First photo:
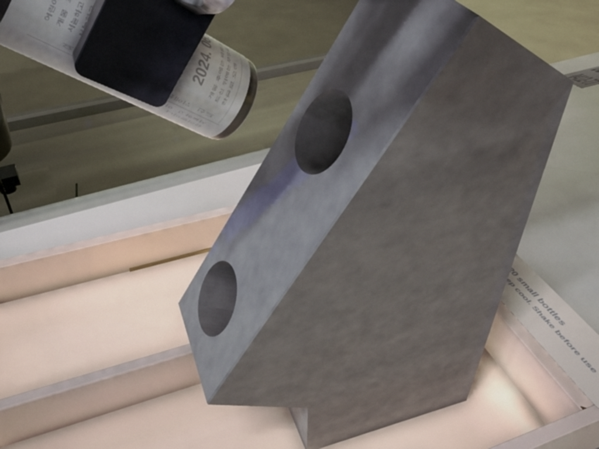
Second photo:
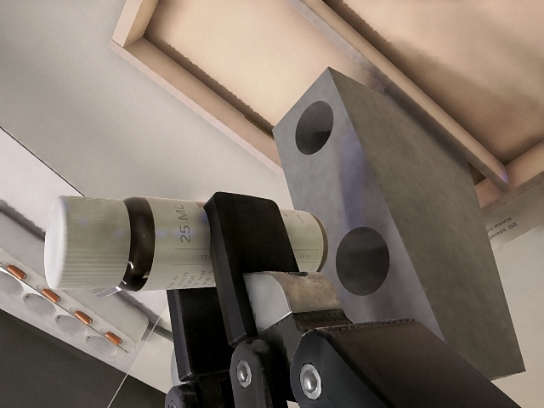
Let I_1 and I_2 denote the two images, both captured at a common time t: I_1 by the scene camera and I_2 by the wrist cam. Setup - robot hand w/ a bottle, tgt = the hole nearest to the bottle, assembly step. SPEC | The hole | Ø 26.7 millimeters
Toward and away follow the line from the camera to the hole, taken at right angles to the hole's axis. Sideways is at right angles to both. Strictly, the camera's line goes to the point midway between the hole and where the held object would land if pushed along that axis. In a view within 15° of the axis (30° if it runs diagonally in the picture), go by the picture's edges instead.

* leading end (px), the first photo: (233, 101)
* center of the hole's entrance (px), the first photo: (321, 131)
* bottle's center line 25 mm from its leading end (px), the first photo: (152, 59)
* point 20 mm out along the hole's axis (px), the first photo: (267, 109)
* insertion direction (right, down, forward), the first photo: [0.79, 0.21, 0.58]
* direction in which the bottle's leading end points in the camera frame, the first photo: [0.72, 0.28, 0.63]
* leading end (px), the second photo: (306, 245)
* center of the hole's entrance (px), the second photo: (360, 260)
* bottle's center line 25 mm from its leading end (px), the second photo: (246, 245)
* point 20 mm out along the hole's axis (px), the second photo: (324, 255)
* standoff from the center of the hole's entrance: 30 mm
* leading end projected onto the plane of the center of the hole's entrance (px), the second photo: (362, 254)
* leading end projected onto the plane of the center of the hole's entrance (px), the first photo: (316, 134)
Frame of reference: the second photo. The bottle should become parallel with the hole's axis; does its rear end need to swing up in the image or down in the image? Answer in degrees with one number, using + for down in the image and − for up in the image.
-5
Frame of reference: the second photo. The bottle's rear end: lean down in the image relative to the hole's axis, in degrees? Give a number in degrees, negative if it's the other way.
5
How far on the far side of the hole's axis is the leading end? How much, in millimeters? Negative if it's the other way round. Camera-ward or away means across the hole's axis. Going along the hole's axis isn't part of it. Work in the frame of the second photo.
0
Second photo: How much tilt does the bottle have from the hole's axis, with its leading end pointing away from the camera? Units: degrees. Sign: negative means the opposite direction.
2
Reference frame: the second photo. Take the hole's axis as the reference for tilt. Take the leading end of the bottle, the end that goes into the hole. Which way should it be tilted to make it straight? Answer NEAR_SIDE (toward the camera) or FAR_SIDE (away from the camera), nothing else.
NEAR_SIDE
